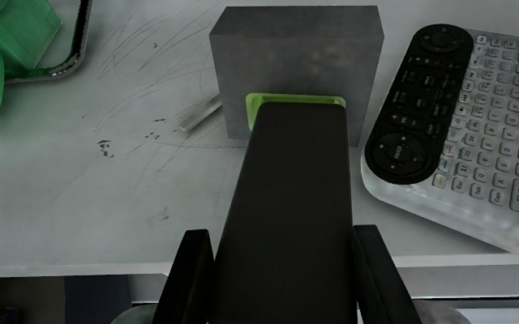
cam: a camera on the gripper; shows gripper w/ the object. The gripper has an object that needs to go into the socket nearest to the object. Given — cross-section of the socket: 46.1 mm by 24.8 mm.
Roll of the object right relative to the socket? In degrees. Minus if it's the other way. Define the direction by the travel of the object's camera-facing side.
-0.4
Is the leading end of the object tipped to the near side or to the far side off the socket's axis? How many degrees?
Far side, 1.2°
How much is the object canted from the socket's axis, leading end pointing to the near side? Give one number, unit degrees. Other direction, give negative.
-1.2
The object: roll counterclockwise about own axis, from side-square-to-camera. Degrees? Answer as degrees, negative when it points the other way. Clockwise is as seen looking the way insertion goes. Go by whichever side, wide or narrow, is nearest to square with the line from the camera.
3.4
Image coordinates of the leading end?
[301, 117]
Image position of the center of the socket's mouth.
[294, 116]
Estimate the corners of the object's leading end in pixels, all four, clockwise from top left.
[263, 99], [343, 102], [338, 135], [265, 131]
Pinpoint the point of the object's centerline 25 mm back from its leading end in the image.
[298, 149]
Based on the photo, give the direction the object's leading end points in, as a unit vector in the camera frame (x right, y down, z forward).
[0.17, -0.72, 0.68]
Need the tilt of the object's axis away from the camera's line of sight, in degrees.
37.8°
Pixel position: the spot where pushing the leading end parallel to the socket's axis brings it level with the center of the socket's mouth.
[302, 116]
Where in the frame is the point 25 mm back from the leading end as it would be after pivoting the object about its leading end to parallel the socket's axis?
[298, 150]
